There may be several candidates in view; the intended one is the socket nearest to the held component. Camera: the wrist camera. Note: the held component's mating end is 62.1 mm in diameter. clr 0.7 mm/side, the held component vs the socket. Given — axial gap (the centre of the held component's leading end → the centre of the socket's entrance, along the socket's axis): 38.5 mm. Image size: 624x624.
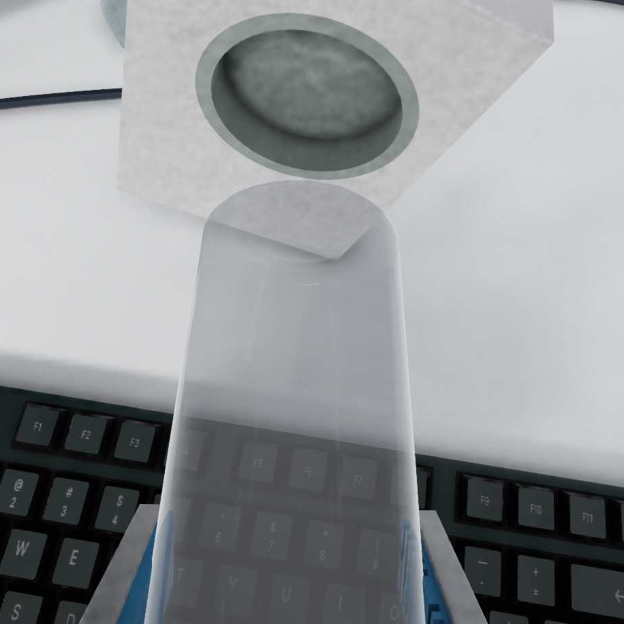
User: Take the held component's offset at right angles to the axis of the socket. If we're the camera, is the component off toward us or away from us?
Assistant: away from us
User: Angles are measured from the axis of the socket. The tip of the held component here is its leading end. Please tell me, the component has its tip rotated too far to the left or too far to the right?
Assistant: Too far to the left.
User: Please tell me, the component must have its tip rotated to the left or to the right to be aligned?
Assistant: To the right.
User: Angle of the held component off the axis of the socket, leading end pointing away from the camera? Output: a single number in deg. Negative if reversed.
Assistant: 5
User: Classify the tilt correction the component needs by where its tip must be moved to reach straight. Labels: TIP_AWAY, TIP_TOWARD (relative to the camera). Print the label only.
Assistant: TIP_TOWARD
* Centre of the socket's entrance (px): (305, 111)
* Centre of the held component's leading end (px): (300, 234)
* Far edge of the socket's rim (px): (294, 168)
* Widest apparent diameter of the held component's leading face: 179 px
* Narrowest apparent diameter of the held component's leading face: 101 px
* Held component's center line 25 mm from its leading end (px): (298, 303)
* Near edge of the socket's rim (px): (320, 32)
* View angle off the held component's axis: 56 degrees
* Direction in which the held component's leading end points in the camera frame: [0.03, -0.87, 0.49]
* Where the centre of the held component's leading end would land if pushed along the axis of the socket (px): (319, 141)
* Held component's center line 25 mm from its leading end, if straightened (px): (286, 304)
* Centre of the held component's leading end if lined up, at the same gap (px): (283, 208)
